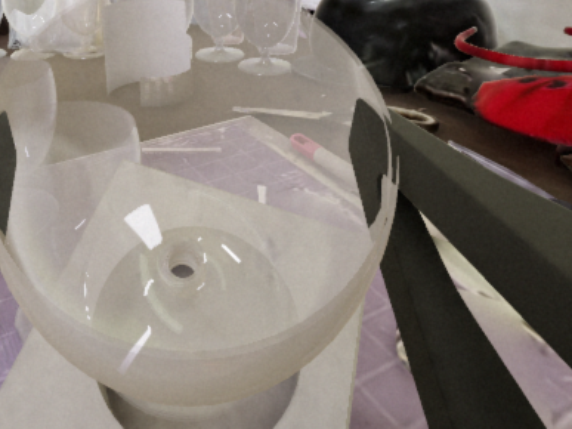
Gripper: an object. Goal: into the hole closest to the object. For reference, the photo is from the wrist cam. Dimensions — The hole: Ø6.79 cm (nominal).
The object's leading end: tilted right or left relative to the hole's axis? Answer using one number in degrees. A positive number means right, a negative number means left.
-3.0
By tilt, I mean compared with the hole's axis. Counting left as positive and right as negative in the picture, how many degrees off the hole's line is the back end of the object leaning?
-3.0°
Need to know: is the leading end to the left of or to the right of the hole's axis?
left
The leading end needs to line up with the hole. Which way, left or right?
right
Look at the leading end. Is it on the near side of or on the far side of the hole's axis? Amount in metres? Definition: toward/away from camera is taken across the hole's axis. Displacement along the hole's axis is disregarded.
far side, 0.0071 m
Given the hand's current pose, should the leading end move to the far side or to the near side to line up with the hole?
near side
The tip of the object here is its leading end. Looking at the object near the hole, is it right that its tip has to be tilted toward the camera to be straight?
Yes
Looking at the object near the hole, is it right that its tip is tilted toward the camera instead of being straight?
No
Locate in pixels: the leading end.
(182,290)
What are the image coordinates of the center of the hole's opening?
(194,326)
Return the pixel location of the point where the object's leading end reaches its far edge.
(167,189)
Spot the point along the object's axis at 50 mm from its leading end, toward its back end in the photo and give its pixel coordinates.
(183,233)
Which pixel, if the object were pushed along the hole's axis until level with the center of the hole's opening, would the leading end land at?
(184,304)
